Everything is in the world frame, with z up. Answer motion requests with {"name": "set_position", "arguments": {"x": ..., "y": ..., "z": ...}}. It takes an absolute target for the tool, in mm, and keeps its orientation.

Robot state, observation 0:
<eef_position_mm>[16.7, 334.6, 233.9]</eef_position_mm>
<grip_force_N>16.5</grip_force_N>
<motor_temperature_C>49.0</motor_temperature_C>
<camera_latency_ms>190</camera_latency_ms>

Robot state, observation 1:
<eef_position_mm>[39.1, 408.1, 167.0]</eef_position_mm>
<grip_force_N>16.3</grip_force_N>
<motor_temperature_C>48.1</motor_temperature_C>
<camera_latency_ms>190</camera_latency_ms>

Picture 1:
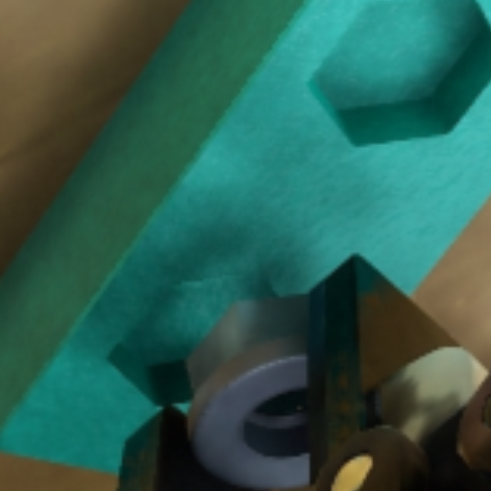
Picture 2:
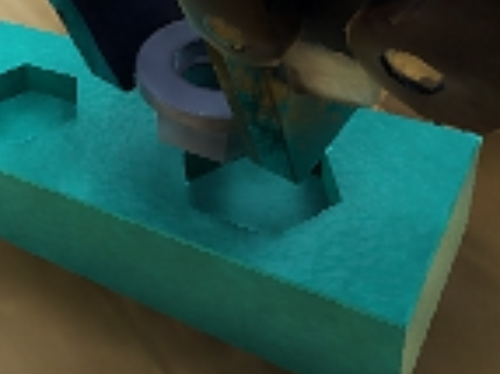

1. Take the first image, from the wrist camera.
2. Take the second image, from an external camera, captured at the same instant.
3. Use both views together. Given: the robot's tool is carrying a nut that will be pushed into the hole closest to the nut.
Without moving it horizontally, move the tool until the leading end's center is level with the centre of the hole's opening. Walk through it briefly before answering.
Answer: Now at [39.1, 408.1, 167.0]
Move by [0.0, 0.0, -7.8]
x: 39.1 + 0.0 = 39.1
y: 408.1 + 0.0 = 408.1
z: 167.0 - 7.8 = 159.2
Final answer: {"name": "set_position", "arguments": {"x": 39.1, "y": 408.1, "z": 159.2}}
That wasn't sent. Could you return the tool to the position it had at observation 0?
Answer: {"name": "set_position", "arguments": {"x": 16.7, "y": 334.6, "z": 233.9}}
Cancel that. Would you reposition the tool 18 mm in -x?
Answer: {"name": "set_position", "arguments": {"x": 21.1, "y": 408.1, "z": 167.0}}
